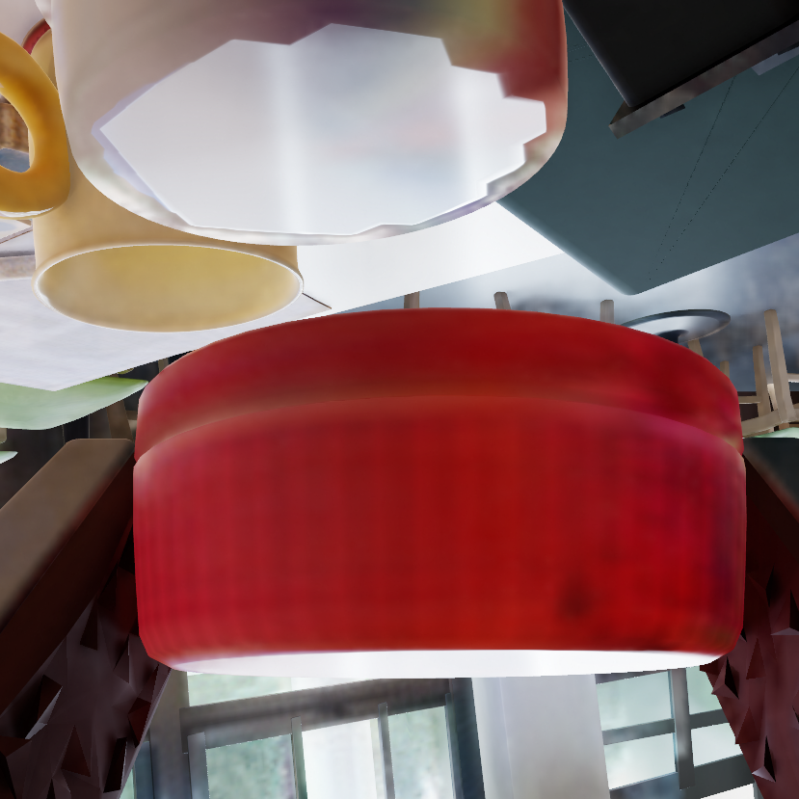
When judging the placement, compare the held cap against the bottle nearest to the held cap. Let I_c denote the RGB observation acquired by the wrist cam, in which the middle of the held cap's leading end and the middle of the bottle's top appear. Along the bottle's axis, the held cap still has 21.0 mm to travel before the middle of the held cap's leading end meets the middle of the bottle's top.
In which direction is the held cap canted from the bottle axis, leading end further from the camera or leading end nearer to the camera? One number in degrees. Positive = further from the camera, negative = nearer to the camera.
6.3

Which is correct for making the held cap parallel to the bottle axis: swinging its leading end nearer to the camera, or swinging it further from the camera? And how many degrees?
Nearer, 6.3°

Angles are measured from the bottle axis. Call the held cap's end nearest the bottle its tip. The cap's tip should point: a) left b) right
a

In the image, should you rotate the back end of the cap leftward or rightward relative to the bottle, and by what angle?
Rightward, 5.7°

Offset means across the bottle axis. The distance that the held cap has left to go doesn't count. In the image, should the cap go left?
Yes

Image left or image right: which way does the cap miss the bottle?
Image right

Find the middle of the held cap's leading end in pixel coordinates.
(439, 423)

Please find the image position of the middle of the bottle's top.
(326, 152)

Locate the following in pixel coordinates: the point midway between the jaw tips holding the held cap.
(438, 544)

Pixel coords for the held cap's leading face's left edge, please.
(150, 425)

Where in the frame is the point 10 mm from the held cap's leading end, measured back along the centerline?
(440, 562)

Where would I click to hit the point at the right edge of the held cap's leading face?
(724, 422)

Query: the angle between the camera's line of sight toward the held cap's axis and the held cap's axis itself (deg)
72.8°

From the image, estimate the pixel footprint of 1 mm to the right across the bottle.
13.6

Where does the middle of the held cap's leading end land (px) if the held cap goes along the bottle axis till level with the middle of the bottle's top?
(408, 146)

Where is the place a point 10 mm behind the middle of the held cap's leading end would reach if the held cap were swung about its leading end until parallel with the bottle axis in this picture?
(454, 562)

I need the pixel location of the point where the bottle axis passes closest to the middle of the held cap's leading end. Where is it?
(354, 432)
